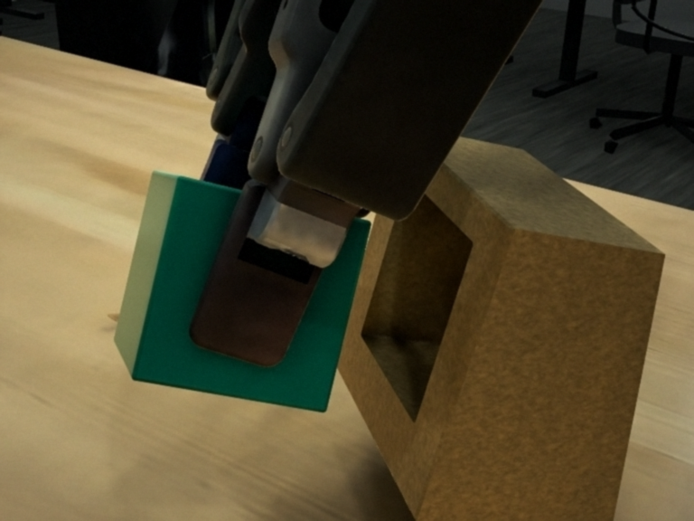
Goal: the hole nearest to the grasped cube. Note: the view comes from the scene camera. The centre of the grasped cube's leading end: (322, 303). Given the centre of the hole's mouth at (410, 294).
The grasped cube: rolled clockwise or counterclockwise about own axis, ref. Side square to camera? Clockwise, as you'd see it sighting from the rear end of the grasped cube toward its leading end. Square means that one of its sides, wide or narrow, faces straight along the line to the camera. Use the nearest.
Clockwise
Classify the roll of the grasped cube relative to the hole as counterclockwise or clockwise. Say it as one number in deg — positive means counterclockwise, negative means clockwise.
+16
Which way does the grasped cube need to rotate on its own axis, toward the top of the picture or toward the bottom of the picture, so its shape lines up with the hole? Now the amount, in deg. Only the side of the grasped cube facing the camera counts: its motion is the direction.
16 deg down
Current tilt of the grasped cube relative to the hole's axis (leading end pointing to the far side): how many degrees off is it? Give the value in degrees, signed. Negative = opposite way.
-1
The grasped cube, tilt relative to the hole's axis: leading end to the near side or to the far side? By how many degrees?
1 deg to the near side
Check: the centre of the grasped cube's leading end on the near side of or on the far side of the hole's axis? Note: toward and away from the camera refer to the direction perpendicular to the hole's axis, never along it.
Far side
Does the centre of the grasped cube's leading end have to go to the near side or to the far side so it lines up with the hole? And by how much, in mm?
4 mm to the near side
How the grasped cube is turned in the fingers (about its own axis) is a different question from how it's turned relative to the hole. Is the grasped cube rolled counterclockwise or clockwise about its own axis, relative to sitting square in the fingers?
Counterclockwise
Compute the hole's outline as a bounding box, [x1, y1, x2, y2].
[360, 174, 473, 425]
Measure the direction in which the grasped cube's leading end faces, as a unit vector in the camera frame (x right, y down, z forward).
[0.92, 0.21, 0.32]
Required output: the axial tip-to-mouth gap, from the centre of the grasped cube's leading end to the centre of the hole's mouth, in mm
22
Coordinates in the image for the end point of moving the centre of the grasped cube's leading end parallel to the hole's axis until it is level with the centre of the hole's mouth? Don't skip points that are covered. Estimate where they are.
(402, 314)
